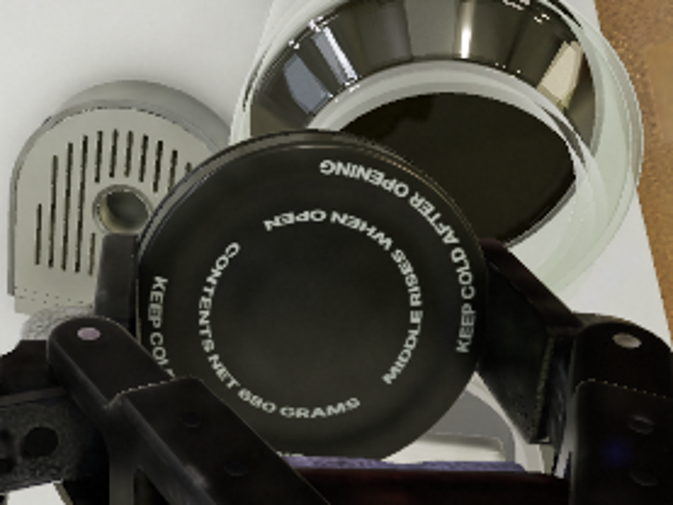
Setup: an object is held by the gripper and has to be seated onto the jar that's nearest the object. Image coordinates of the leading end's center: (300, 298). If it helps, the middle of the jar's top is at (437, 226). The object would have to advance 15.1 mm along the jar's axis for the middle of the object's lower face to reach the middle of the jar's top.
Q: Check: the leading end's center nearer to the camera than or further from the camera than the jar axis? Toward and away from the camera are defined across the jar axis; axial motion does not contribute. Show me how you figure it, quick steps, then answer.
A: Leading end at (300, 298), jar at (437, 226)
Gap along the axis ≈ 15.1 mm
Pushed straight on, it lands at (303, 259)
Its miss has a component of 29.0 px further from the camera
Scale that way ≈ 4.31 px/mm
Offset = 29.0 / 4.31 = 6.7 mm
Final answer: Further

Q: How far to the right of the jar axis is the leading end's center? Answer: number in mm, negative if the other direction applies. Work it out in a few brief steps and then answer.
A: Leading end at (300, 298), jar at (437, 226)
Gap along the axis ≈ 15.1 mm
Pushed straight on, it lands at (303, 259)
Its miss has a component of 136.7 px to the left
Scale that way ≈ 5.08 px/mm
Offset = 136.7 / 5.08 = 26.9 mm
Final answer: -26.9

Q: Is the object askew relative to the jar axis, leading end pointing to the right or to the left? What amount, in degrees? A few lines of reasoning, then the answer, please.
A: Leading end at (300, 298)
10 mm back along its center line: (310, 318)
If it were straight, that would be at (297, 327)
The difference has a component of 13.6 px to the right
At about 5.56 px/mm, that's 13.6 / 5.56 = 2.4 mm
Its back end leans asin(2.4 / 10) = 14° that way, so its leading end points to the left
Final answer: 14 degrees left

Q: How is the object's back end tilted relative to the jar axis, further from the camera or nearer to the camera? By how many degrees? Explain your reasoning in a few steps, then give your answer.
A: Leading end at (300, 298)
10 mm back along its center line: (310, 318)
If it were straight, that would be at (297, 327)
The difference has a component of 7.3 px nearer to the camera
At about 4.65 px/mm, that's 7.3 / 4.65 = 1.6 mm
Its back end leans asin(1.6 / 10) = 9° that way, so its leading end points further from the camera
Final answer: 9 degrees nearer
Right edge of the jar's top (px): (609, 219)
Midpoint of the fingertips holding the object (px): (289, 264)
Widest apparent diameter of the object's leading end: 349 px
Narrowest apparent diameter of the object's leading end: 322 px
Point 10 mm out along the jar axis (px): (443, 250)
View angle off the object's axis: 24 degrees
